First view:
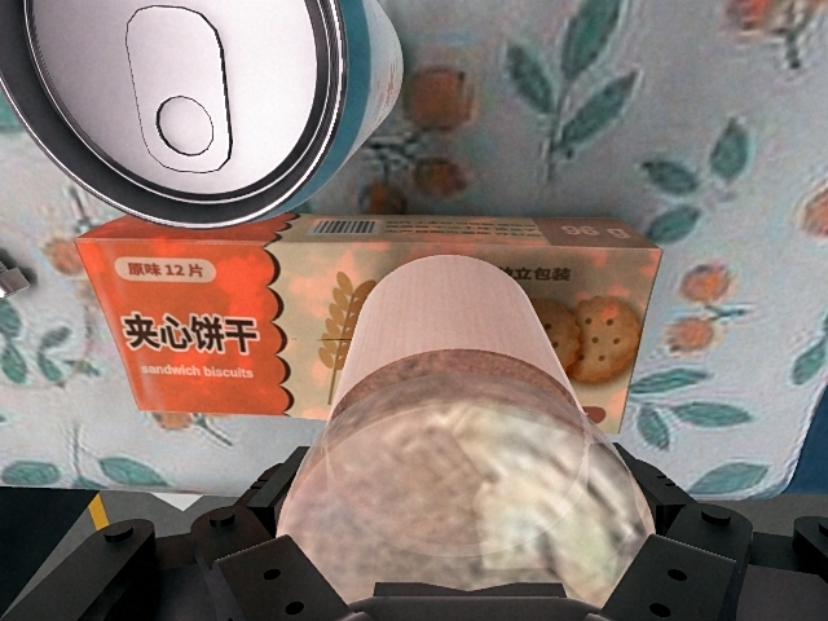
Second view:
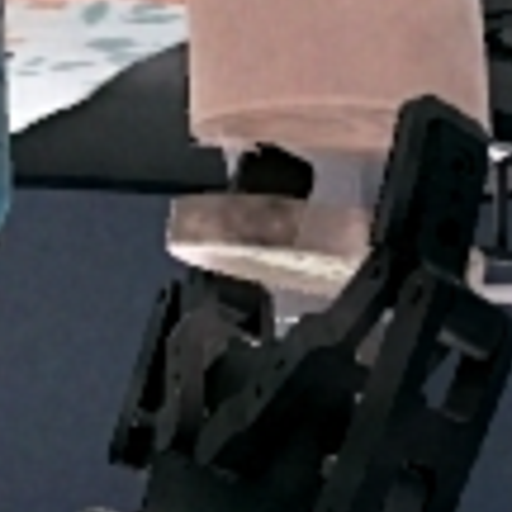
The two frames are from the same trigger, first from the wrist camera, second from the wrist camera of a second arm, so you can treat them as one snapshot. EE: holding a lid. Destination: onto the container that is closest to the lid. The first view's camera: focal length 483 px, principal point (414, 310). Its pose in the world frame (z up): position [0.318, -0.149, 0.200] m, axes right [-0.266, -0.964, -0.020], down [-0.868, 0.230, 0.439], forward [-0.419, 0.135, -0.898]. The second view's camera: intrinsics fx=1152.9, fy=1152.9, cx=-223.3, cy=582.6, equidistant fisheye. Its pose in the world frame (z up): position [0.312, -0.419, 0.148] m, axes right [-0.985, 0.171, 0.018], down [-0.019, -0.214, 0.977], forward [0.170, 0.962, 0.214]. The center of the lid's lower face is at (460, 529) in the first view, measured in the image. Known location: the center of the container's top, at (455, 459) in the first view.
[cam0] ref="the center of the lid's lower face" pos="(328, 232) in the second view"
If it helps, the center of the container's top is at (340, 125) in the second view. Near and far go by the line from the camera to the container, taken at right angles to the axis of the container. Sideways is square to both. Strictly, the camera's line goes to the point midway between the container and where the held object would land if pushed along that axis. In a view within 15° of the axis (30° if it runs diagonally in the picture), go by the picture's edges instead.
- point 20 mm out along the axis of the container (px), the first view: (460, 515)
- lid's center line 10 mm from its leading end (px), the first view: (462, 563)
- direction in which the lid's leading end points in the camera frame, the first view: [0.04, -0.30, 0.95]
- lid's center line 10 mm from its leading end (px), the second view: (323, 271)
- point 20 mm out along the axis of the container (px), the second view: (342, 203)
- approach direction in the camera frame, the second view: [-0.02, -0.98, -0.21]
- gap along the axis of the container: 27.5 mm
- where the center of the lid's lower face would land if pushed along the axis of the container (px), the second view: (325, 124)
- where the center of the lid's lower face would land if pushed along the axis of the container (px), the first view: (453, 448)
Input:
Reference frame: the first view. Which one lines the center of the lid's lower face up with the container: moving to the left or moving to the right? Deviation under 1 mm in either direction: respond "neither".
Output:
neither
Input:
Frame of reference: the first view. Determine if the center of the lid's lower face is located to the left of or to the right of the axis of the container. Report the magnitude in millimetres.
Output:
left, 0.3 mm
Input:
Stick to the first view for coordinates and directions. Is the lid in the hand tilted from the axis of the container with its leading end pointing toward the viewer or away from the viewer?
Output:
away
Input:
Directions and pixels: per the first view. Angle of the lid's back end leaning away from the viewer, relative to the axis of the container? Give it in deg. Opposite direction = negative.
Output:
-9
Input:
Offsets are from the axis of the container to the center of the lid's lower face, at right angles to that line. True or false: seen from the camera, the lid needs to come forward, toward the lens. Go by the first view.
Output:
False
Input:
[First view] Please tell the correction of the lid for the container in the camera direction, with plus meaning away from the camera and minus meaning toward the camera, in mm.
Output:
+4.1 mm
